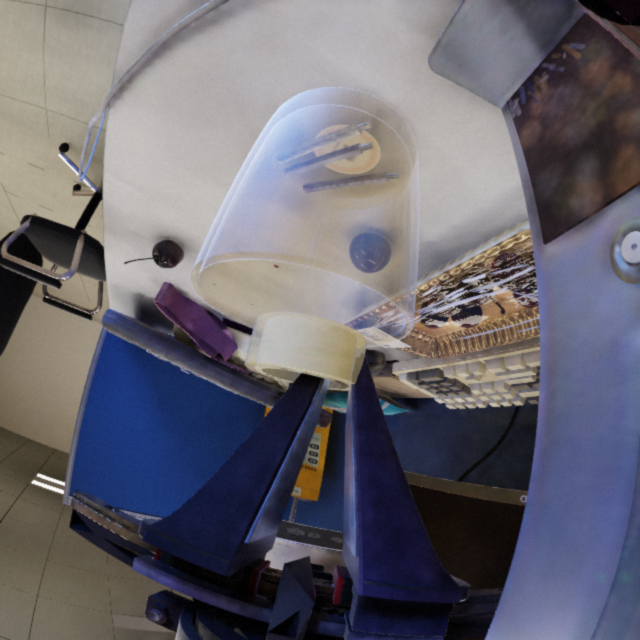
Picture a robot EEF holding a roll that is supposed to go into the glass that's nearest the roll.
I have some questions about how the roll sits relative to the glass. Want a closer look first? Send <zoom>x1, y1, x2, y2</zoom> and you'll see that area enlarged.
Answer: <zoom>130, 130, 490, 490</zoom>
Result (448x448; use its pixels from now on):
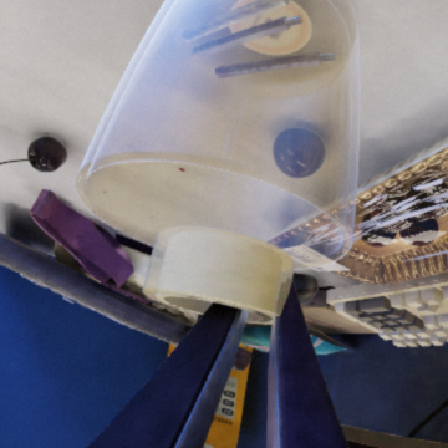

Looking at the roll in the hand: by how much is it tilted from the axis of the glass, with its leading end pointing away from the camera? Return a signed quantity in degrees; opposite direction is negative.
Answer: -1

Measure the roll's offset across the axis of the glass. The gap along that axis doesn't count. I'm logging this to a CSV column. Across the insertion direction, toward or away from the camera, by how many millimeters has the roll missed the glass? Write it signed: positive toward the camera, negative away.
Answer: -6

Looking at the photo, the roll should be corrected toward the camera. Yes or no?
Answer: Yes

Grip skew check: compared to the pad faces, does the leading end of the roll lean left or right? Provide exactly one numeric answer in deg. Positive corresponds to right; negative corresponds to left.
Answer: 0

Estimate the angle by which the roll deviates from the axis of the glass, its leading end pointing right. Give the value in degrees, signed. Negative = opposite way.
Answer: -1
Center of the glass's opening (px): (210, 227)
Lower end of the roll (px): (225, 252)
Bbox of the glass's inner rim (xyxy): [84, 158, 343, 268]
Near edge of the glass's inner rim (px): (220, 166)
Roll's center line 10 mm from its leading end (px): (218, 285)
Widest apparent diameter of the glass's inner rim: 264 px
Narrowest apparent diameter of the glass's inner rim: 93 px
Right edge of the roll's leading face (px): (293, 266)
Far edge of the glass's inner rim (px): (205, 260)
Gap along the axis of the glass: 4 mm
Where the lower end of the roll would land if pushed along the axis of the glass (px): (228, 238)
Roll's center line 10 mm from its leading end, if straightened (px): (217, 284)
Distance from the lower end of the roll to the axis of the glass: 8 mm
